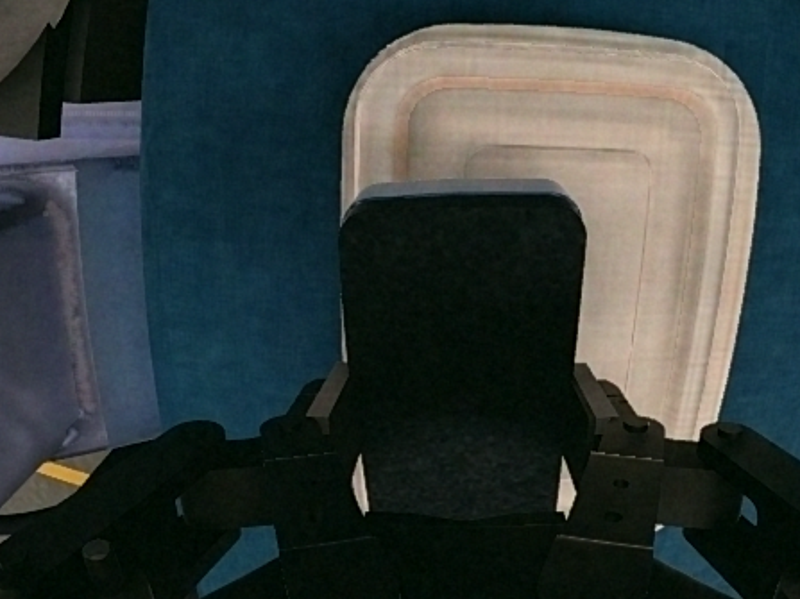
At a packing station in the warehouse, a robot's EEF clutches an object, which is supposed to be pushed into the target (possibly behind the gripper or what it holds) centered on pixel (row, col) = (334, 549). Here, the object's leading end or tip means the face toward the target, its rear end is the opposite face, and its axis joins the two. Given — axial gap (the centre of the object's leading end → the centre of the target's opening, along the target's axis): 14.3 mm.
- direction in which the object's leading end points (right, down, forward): [-0.03, -0.36, 0.93]
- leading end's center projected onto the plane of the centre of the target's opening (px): (460, 354)
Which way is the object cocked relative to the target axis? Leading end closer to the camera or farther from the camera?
closer
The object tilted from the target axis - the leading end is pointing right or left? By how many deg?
right, 1.6°
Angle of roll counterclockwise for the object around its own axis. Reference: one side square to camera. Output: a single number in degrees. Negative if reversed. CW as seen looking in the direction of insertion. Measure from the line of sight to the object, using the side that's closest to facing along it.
-0.4
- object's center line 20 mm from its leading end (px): (461, 418)
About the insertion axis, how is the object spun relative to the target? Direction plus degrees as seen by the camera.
CCW 1.9°
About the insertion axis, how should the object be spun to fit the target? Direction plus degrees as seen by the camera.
CW 1.9°
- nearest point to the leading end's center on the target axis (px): (556, 353)
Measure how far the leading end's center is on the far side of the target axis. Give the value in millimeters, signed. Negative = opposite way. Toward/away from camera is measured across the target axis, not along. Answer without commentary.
1
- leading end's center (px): (460, 375)
